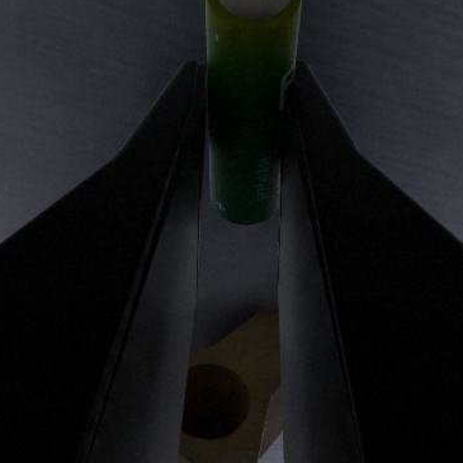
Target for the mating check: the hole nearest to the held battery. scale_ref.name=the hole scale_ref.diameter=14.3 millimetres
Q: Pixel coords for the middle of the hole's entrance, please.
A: [208, 400]
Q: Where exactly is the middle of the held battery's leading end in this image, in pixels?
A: [245, 199]
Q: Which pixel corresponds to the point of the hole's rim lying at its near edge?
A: [204, 439]
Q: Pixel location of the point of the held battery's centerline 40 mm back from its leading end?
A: [252, 17]
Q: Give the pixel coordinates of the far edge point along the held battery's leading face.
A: [248, 170]
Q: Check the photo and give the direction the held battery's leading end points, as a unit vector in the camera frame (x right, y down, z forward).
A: [-0.07, 0.57, 0.82]
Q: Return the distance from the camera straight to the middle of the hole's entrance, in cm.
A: 16.8 cm
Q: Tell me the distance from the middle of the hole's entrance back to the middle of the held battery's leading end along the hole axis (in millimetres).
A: 45.4 mm
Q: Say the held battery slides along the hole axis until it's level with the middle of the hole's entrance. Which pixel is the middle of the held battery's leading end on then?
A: [224, 367]
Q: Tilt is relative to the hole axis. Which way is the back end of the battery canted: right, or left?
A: It's canted left.
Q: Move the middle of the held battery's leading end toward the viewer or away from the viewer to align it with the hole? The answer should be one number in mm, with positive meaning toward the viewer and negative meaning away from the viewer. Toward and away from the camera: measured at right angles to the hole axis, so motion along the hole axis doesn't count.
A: 6.7
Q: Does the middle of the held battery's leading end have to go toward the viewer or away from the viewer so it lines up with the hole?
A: toward
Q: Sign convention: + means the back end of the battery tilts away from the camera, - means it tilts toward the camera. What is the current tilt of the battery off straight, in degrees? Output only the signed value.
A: -12
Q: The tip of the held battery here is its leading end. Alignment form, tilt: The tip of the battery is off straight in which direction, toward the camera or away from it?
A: The tip is off straight by 12° away from the camera.
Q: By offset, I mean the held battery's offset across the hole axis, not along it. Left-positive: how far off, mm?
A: -2.1 mm
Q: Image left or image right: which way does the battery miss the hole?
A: Image right
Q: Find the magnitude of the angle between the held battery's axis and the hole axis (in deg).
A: 12°
